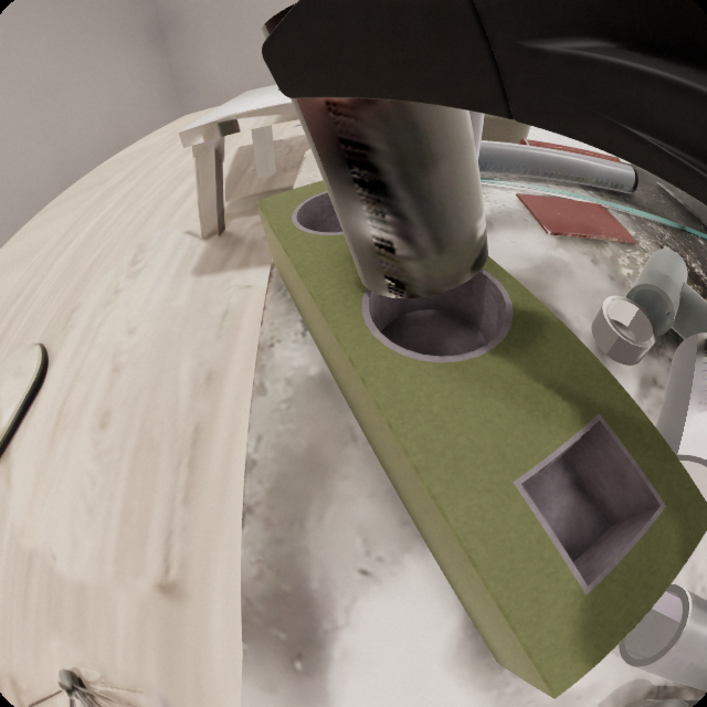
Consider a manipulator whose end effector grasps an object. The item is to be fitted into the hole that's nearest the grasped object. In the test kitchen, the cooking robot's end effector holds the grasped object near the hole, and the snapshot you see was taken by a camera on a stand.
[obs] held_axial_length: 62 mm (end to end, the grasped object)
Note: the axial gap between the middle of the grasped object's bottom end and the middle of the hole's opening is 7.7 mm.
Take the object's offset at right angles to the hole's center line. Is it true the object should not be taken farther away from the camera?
Yes
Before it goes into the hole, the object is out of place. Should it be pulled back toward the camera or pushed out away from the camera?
Pulled back
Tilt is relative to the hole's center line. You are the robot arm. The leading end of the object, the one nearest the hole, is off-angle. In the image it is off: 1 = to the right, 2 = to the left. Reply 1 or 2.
1
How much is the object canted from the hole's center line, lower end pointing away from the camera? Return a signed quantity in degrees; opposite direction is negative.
-2
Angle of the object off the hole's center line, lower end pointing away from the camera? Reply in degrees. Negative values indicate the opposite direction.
-2
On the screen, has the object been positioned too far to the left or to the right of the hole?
It has been positioned too far to the left.
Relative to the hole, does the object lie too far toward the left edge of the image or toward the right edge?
It lies too far toward the left edge.
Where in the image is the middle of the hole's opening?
(439, 301)
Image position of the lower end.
(422, 256)
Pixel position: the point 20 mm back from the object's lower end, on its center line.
(405, 184)
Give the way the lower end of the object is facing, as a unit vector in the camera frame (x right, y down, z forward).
[0.30, 0.65, 0.69]
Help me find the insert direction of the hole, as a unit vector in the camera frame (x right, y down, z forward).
[0.09, 0.61, 0.79]
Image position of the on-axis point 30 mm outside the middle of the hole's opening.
(449, 192)
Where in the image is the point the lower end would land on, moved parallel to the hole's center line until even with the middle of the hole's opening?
(421, 279)
